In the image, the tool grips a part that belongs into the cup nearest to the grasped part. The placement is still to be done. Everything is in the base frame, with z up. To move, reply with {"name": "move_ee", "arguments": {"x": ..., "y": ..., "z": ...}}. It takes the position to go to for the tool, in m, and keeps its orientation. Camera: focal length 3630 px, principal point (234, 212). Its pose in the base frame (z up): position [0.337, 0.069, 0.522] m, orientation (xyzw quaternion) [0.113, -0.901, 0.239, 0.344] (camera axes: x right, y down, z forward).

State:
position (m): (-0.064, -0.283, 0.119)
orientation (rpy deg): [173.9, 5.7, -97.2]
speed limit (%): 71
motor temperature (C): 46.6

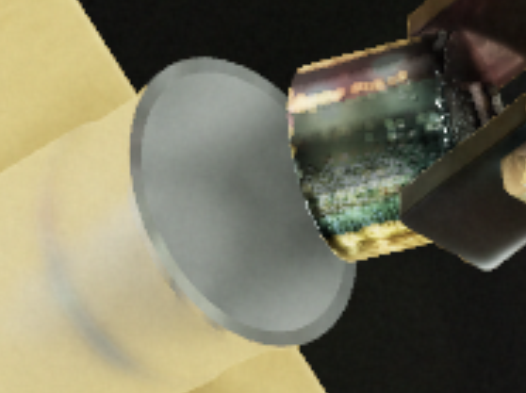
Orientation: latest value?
[173.9, 5.7, -97.2]

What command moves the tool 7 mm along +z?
{"name": "move_ee", "arguments": {"x": -0.064, "y": -0.283, "z": 0.126}}
